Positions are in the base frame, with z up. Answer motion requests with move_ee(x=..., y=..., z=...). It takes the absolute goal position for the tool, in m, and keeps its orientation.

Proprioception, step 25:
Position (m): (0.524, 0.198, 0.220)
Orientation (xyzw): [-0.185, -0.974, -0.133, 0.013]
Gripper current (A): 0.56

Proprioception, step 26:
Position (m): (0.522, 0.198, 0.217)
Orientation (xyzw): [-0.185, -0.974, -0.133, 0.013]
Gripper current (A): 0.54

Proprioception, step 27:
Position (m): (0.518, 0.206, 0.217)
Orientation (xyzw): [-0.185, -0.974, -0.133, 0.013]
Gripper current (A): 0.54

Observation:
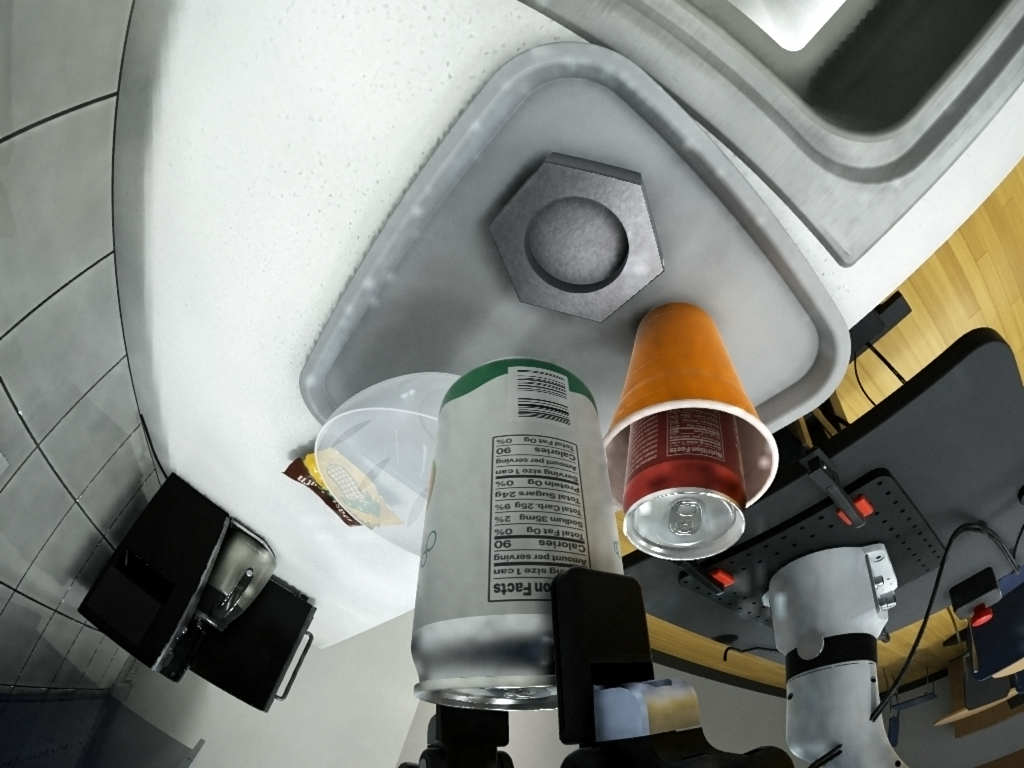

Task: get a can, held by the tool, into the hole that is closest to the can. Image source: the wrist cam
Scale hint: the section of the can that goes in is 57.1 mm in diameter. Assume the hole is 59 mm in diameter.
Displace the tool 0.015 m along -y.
move_ee(x=0.518, y=0.191, z=0.217)
